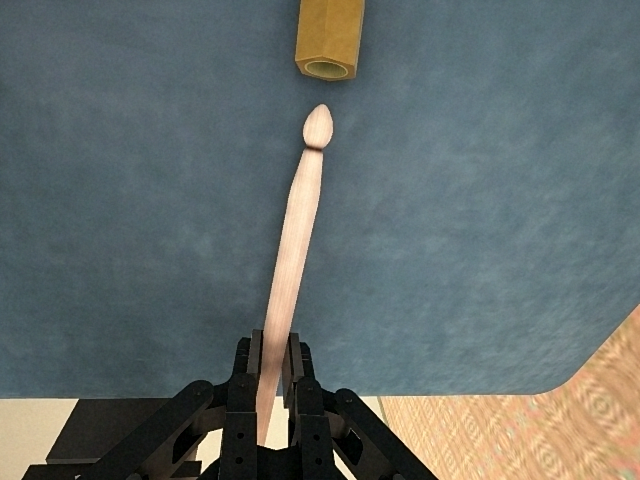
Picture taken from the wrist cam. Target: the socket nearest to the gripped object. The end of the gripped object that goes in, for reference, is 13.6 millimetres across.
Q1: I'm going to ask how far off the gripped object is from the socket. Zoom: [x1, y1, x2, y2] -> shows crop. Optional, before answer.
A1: [210, 0, 450, 240]
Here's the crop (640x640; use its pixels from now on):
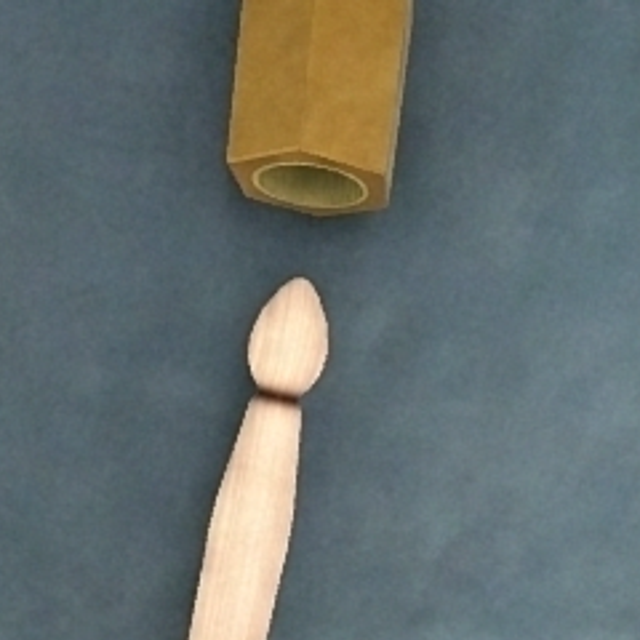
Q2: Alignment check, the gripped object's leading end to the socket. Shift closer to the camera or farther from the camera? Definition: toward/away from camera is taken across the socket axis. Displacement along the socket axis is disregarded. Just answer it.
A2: farther
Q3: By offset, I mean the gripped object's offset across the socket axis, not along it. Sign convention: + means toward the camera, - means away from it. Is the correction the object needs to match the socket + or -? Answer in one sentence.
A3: The correction is -.
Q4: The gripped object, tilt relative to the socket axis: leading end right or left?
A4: right
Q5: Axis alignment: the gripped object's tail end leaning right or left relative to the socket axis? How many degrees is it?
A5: 5 deg left
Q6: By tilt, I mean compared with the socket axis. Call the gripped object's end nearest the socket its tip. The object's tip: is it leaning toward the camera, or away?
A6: toward
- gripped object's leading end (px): [302, 277]
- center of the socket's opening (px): [310, 186]
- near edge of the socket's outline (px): [312, 166]
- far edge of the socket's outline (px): [308, 204]
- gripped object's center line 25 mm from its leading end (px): [273, 425]
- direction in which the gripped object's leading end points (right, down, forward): [0.21, -0.92, -0.33]
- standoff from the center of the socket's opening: 16.9 mm
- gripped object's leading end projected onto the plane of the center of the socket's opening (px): [315, 170]
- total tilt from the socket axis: 11 deg
